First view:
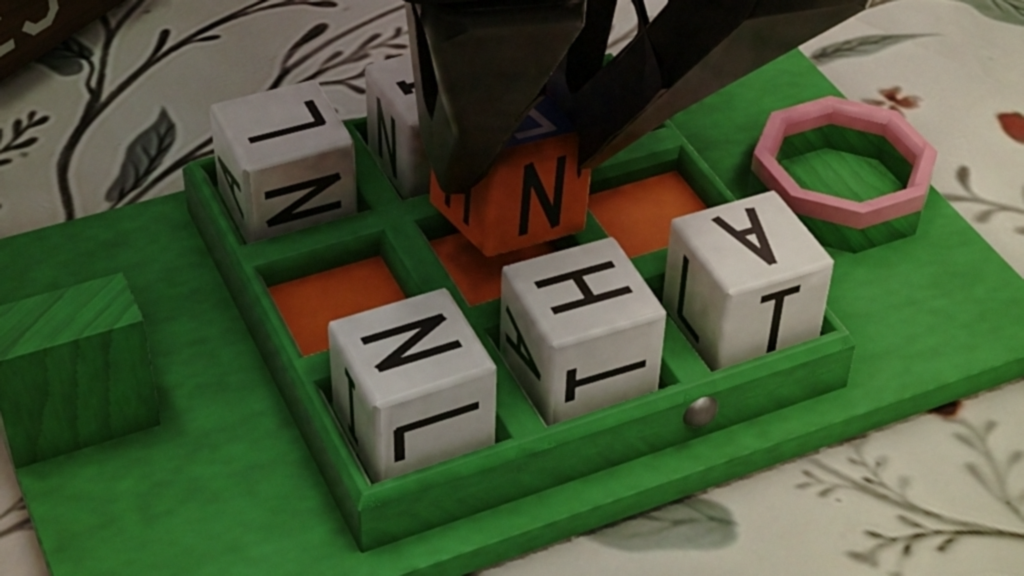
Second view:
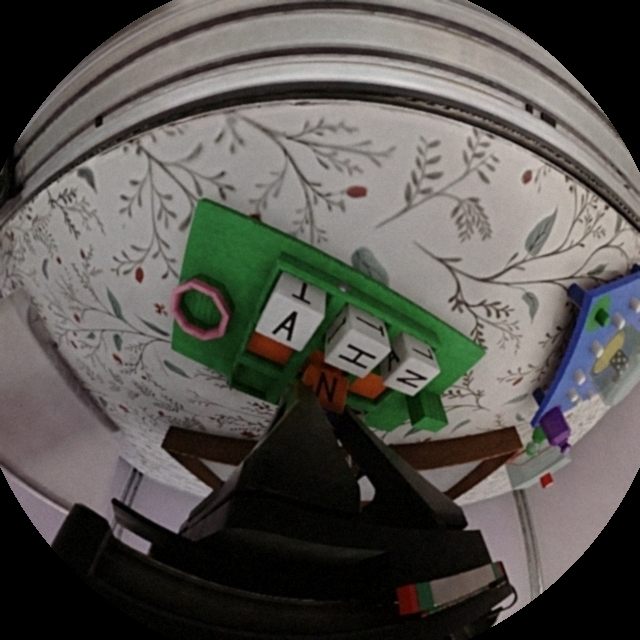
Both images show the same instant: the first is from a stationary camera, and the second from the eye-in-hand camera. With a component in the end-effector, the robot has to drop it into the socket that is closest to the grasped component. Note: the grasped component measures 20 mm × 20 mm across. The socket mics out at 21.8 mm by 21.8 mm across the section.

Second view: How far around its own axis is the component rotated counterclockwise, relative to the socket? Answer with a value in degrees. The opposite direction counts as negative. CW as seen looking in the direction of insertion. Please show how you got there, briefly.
Across its leading end, its midline runs from (304,373) to (341,388)
Matched to the socket, that would run from (305,371) to (340,389)
So it's rolled about 6° counterclockwise
Answer: 6

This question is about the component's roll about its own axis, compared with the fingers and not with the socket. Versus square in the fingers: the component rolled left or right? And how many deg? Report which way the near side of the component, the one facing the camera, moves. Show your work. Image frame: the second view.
Across its leading end, its midline runs from (304,373) to (341,388)
Square in the fingers, that would run from (306,370) to (338,390)
So it's rolled about 13° left
Answer: 13° left

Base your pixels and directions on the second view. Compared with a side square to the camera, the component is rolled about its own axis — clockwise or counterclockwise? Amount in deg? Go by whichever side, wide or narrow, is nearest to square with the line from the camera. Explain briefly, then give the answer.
Across its leading end, its midline runs from (304,373) to (341,388)
Square to the camera, that would run from (303,375) to (342,385)
So it's rolled about 13° clockwise
Answer: 13° clockwise

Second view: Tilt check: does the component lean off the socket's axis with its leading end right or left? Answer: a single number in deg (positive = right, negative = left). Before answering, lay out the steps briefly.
Leading end at (322,380)
10 mm back along its center line: (318,397)
If it were straight, that would be at (321,396)
The difference has a component of 3.3 px left
At about 2.15 px/mm, that's 3.3 / 2.15 = 1.5 mm
Its tail end leans asin(1.5 / 10) = 9° that way, so its leading end points right
Answer: 9

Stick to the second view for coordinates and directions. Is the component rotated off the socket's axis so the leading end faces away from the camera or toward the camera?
Toward
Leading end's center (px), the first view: (506,218)
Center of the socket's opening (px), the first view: (503,243)
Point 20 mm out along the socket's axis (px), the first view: (505,152)
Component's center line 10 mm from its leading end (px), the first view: (510,167)
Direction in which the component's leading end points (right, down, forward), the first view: [-0.07, 0.83, 0.56]
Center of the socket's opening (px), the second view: (323,372)
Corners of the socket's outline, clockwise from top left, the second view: (313,349), (355,367), (332,392), (293,377)
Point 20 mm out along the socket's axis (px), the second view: (321,404)
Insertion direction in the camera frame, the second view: [0.06, -0.57, 0.82]
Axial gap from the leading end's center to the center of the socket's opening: 5.9 mm
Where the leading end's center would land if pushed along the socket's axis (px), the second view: (323,372)
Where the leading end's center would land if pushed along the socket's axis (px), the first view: (505,244)
